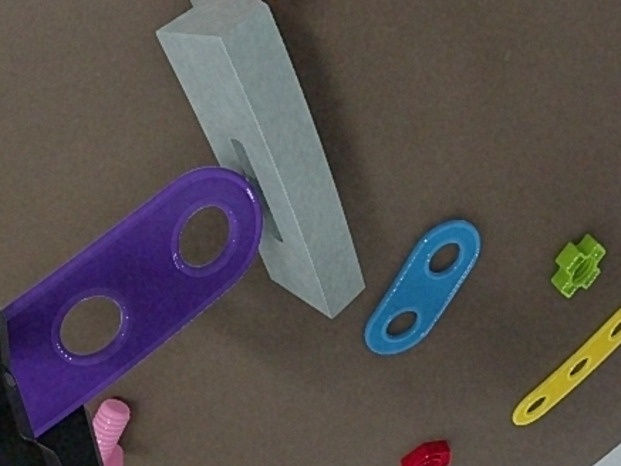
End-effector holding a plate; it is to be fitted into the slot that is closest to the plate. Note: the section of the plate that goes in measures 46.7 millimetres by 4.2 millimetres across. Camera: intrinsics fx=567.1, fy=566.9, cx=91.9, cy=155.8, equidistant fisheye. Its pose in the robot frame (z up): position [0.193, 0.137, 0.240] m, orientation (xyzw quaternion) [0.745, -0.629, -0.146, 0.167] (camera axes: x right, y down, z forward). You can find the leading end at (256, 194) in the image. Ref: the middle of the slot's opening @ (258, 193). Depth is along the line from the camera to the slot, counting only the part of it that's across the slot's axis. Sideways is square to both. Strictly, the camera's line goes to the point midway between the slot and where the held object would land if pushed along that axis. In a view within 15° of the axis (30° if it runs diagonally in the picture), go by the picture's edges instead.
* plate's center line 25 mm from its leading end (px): (207, 234)

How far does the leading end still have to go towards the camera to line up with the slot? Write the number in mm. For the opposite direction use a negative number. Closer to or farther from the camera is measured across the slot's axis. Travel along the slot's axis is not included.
0.4

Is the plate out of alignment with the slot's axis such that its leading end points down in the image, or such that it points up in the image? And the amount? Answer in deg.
1° up

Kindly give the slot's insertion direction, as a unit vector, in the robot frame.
[0.56, -0.72, -0.41]
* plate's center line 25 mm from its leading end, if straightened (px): (205, 234)
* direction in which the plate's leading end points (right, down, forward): [0.79, -0.57, 0.22]
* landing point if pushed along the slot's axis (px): (257, 192)

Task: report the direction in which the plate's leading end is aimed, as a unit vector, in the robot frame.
[0.54, -0.71, -0.45]

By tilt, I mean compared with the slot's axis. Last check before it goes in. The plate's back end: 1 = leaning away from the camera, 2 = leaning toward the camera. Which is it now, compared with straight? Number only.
2

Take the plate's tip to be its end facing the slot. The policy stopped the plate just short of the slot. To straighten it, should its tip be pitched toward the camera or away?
Its tip should be pitched toward the camera.
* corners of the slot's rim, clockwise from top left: (229, 136), (241, 141), (284, 244), (272, 237)

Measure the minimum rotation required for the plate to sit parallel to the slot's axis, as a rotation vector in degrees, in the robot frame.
[-2, -2, 0]
